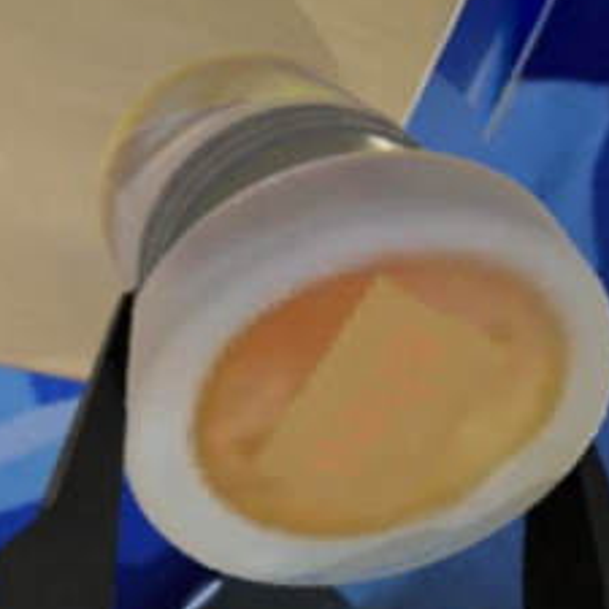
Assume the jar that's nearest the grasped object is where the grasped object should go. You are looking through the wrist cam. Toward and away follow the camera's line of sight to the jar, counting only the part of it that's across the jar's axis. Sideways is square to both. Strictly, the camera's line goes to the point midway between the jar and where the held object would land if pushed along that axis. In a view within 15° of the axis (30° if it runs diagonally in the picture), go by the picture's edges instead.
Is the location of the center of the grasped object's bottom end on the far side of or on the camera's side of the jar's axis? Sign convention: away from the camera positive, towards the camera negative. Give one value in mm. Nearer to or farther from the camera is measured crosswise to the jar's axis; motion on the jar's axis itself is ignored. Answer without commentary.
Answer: -7.1
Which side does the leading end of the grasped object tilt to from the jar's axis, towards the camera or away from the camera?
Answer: Towards
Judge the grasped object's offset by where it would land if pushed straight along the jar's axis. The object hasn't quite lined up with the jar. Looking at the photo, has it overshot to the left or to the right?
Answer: It has overshot to the left.
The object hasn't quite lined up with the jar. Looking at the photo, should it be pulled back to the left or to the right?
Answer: It should be pulled back to the right.
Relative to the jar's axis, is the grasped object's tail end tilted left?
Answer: Yes
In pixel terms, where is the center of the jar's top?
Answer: (324, 288)
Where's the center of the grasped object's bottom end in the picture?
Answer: (362, 350)
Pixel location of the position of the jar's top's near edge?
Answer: (224, 165)
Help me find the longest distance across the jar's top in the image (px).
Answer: 343 px
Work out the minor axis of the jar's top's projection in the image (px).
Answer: 282 px
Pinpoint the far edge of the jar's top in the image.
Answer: (405, 387)
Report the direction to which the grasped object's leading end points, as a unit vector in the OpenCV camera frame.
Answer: [-0.27, -0.54, 0.80]
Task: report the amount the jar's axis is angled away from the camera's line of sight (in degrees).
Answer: 34°
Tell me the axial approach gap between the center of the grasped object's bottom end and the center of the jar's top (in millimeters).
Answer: 29.5 mm
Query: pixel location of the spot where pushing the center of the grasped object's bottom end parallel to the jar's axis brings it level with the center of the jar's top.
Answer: (296, 268)
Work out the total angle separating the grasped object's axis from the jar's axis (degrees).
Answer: 14°
